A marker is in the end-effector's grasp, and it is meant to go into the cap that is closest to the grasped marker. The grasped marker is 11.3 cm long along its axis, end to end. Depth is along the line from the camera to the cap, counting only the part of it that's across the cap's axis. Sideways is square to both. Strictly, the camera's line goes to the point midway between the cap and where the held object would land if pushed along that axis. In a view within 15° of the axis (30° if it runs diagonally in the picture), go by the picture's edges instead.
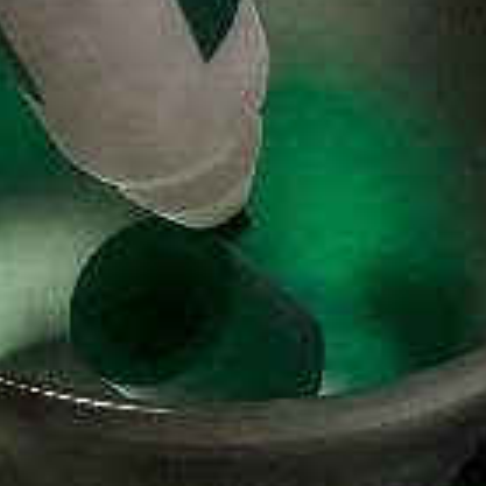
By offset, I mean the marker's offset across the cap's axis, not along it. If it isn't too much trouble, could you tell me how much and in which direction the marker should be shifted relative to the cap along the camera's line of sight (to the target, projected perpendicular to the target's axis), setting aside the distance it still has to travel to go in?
4.6 mm away from the camera
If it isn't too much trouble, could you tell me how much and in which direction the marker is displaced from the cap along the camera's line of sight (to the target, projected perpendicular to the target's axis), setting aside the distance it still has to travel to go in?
4.6 mm toward the camera
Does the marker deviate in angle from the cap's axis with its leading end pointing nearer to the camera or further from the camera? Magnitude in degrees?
Further, 3°
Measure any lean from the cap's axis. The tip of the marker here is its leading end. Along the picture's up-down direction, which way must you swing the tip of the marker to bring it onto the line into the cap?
Upward
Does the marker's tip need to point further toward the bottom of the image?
No
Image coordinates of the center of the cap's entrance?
(148, 299)
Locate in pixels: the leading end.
(221, 225)
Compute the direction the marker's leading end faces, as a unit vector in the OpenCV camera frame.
[0.39, 0.39, 0.84]
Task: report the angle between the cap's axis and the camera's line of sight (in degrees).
34°
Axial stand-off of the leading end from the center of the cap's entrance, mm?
6.1 mm
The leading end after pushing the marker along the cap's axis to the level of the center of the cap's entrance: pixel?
(249, 253)
